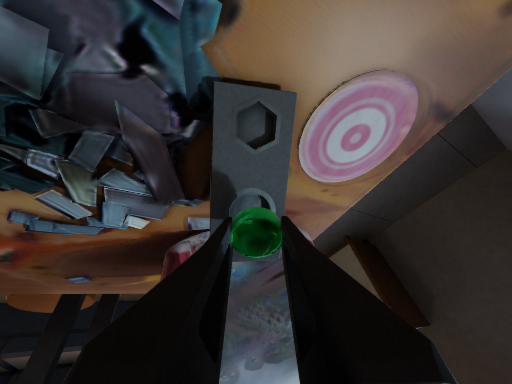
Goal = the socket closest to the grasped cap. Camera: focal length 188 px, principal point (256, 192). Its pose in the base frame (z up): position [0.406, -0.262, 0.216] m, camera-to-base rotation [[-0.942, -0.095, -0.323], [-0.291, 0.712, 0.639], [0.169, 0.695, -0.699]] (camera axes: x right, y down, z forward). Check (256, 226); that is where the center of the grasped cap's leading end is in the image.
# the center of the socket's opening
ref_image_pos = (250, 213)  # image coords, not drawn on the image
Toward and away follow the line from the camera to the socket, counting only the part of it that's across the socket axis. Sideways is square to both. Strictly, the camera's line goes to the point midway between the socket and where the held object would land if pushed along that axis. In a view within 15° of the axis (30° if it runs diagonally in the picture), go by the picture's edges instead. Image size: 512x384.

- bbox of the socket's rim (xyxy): [228, 192, 271, 233]
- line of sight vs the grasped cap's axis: 40°
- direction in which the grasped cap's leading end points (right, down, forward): [-0.01, -0.49, 0.87]
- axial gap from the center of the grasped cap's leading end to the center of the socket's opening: 23.1 mm
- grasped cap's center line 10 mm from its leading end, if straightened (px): (260, 233)
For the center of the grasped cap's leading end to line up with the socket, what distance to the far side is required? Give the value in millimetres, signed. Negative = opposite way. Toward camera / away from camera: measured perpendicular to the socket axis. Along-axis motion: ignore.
-0.3
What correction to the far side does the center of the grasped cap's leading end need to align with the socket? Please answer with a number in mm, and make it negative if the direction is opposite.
-0.3
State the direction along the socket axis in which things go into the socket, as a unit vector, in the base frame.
[-0.12, 0.52, -0.85]
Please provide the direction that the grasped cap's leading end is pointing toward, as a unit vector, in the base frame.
[-0.23, 0.21, -0.95]
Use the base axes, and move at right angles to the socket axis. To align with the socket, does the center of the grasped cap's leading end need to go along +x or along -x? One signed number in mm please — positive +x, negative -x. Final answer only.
0.4
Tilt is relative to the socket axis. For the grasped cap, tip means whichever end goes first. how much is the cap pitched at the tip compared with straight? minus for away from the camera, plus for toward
+12°
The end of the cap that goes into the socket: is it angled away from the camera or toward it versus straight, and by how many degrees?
Toward the camera, 12°
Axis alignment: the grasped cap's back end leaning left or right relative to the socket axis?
left
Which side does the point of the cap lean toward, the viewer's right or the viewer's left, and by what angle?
The viewer's right, 16°
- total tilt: 20°
